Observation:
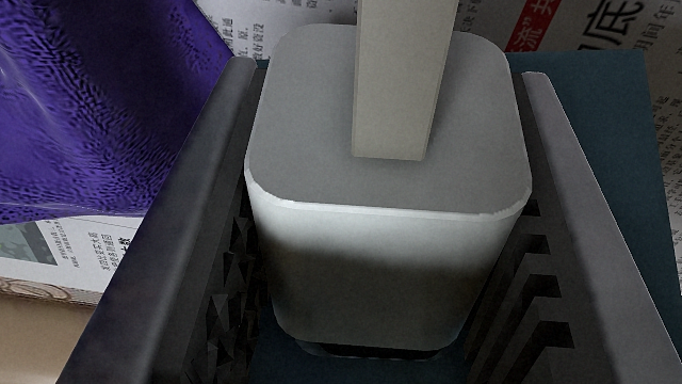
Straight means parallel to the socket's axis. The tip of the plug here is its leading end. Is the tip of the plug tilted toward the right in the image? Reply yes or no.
no

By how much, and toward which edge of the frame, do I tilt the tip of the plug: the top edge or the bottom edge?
20° toward the top edge

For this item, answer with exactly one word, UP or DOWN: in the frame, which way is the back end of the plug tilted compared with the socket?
UP
